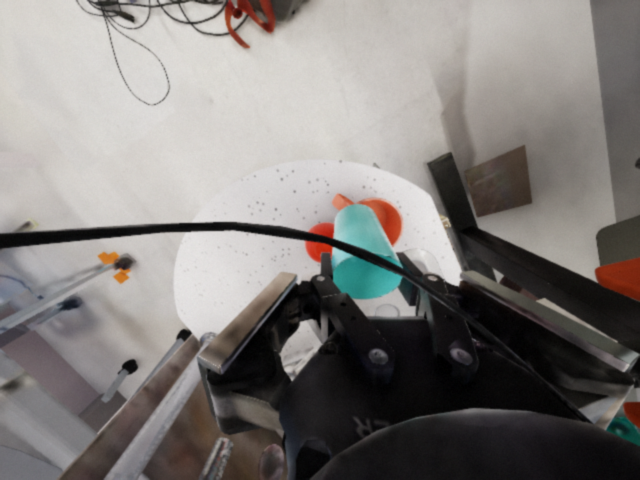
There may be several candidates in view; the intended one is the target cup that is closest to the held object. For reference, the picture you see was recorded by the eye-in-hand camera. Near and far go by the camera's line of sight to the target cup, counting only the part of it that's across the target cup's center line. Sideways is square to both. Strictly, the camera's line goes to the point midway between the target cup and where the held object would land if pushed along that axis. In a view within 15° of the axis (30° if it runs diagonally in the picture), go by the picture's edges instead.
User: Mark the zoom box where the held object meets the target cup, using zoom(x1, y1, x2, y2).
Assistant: zoom(280, 130, 450, 300)
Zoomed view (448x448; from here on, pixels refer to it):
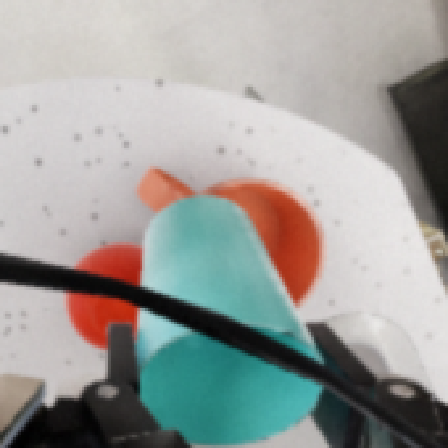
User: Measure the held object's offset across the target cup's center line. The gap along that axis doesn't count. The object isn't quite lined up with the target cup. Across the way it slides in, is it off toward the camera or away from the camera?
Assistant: toward
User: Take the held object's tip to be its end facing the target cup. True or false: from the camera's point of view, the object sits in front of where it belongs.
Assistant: True
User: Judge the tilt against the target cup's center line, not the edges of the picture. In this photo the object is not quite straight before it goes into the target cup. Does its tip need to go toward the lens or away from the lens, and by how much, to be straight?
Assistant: Away from the lens, 22°
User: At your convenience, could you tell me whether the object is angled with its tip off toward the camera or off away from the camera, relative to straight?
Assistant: Toward
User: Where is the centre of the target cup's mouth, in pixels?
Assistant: [244, 257]
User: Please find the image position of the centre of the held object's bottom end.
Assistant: [198, 240]
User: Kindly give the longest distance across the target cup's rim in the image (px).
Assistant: 151
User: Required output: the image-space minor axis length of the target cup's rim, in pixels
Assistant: 139
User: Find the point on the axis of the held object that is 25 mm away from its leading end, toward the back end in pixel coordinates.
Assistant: [207, 288]
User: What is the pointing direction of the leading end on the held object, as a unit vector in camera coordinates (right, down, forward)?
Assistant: [0.02, -0.65, 0.76]
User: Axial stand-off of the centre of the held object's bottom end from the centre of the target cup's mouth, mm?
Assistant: Can't tell exactly at this size: roughly 3 to 26 mm. A closer look would help.
